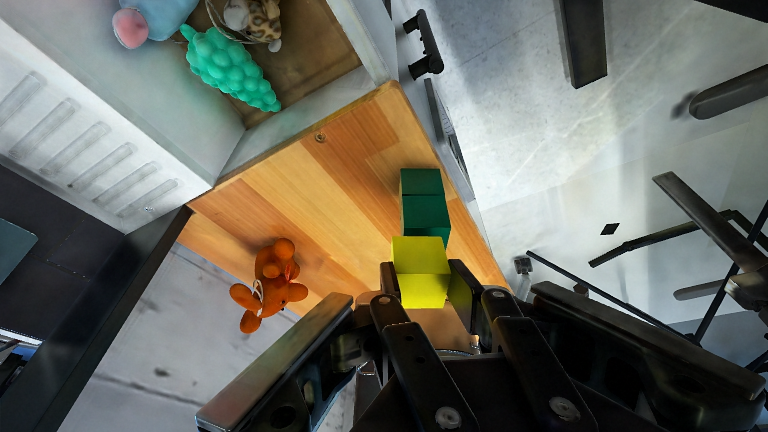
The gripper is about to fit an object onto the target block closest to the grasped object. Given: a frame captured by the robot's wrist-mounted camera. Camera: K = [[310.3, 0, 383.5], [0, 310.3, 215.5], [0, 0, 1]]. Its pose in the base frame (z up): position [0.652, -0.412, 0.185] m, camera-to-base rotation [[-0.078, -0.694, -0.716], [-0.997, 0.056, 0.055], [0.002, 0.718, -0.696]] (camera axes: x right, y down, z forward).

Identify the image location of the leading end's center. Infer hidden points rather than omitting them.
(414, 253)
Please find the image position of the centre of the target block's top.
(425, 242)
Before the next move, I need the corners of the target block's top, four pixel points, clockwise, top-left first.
(403, 227), (452, 227), (444, 256), (401, 256)
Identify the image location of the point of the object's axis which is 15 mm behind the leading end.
(417, 272)
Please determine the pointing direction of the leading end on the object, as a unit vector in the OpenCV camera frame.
[-0.03, -0.60, 0.80]
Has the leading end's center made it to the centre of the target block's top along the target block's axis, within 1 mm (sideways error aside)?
no
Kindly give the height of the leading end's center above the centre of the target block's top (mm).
10.8 mm
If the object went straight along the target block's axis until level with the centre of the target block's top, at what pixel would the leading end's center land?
(413, 240)
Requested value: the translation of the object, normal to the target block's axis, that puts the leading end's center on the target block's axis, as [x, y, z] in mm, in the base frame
[-3.3, -7.7, 0.0]
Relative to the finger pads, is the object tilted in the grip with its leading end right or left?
right
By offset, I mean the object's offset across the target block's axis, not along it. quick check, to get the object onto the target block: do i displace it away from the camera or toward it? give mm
away from the camera, 3.8 mm
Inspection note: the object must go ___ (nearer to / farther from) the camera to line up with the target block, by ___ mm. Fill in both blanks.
Farther from, 3.8 mm
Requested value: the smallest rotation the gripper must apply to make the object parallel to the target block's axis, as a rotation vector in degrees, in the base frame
[-2, -9, 0]
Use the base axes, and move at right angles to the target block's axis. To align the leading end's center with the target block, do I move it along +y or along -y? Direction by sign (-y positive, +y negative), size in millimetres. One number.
+7.7
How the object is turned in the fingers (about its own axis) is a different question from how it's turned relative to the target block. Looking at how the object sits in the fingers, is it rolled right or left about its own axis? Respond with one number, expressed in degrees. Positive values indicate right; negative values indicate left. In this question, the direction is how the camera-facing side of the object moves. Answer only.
+1
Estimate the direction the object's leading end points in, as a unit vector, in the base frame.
[-0.15, 0.04, -0.99]
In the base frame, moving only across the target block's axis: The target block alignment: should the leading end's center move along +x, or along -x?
-x
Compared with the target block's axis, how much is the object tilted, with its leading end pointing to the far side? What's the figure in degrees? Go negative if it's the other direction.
+9
